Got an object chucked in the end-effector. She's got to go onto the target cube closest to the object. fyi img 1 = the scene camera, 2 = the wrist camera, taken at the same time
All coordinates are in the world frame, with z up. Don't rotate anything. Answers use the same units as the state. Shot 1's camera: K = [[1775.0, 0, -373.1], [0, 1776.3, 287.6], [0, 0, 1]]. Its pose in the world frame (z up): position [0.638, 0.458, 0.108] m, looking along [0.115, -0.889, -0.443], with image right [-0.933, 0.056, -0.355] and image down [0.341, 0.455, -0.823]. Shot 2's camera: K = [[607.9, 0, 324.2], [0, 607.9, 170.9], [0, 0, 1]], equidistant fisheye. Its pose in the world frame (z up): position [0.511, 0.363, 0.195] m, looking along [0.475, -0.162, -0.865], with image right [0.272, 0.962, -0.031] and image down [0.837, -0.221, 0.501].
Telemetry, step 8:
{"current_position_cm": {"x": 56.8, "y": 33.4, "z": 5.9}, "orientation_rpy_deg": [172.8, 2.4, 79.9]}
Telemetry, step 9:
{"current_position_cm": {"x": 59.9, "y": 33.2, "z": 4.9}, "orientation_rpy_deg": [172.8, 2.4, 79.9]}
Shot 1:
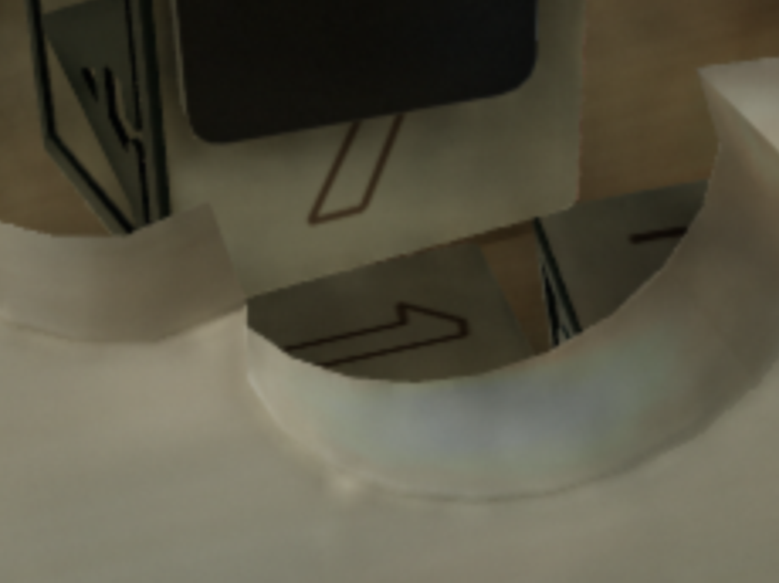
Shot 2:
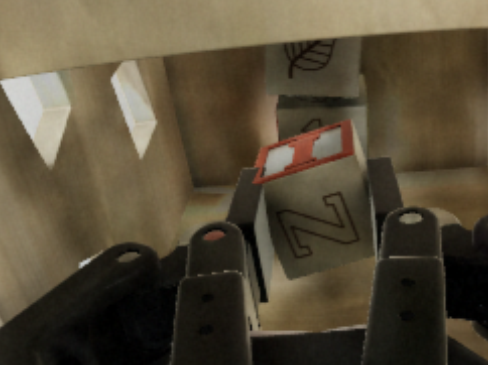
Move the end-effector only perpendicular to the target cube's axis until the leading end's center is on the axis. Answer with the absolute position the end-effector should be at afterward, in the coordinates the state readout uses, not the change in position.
{"x": 59.9, "y": 33.2, "z": 4.9}

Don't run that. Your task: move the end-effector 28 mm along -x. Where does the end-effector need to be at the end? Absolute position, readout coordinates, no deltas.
{"x": 57.1, "y": 33.2, "z": 4.9}
